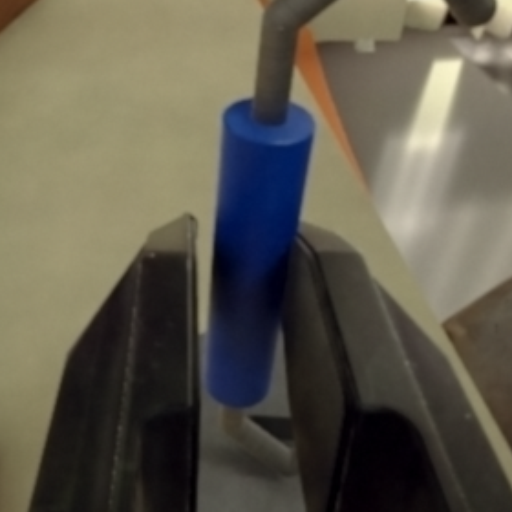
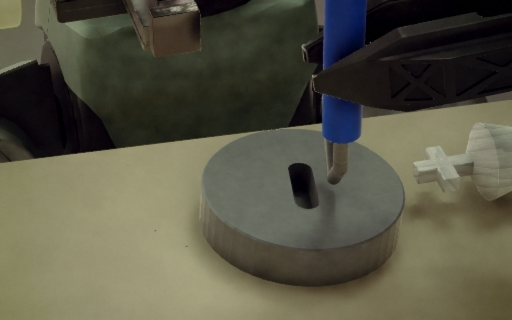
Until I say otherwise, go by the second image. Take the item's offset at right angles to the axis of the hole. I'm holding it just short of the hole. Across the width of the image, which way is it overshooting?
To the right.
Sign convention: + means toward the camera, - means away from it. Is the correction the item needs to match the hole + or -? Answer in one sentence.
The correction is -.
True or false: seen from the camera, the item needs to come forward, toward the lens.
False
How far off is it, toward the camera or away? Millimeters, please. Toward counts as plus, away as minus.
+1.0 mm
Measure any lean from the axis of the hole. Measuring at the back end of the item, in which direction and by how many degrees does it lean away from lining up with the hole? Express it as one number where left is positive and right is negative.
+5°
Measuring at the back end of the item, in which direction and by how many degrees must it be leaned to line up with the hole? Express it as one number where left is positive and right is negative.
-5°
